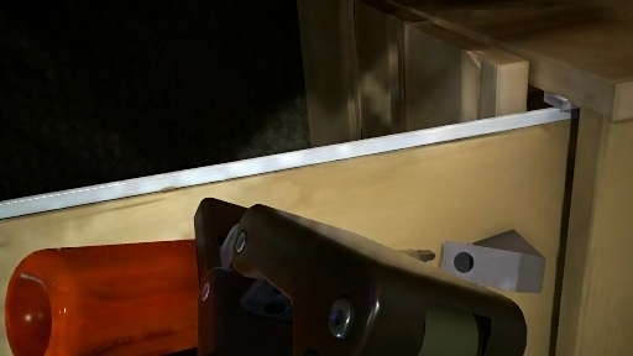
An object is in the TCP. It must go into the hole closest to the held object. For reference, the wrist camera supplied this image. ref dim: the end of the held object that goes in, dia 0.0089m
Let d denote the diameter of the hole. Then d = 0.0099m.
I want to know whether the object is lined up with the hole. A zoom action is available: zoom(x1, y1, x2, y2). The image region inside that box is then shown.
zoom(390, 210, 520, 340)
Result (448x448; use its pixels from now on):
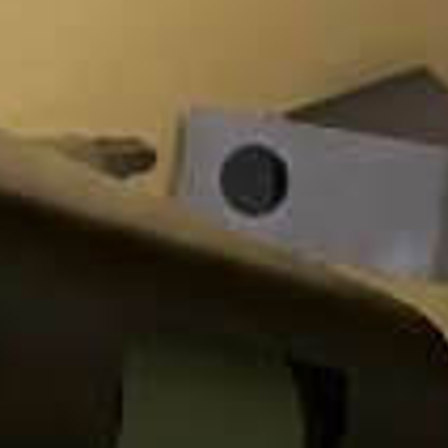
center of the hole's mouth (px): (253, 180)
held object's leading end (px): (152, 155)
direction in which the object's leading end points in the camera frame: [0.62, 0.03, 0.78]
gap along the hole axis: 0.011 m
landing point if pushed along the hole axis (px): (184, 160)

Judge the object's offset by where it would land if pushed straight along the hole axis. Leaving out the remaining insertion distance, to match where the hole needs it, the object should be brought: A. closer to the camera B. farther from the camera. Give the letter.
A

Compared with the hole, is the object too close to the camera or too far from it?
Too far

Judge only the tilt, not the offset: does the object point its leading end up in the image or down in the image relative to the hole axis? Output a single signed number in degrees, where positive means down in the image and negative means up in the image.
-8

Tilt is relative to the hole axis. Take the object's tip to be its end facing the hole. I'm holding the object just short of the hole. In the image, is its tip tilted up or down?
Up

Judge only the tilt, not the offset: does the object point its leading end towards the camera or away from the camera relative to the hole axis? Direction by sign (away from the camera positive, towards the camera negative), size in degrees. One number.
-4
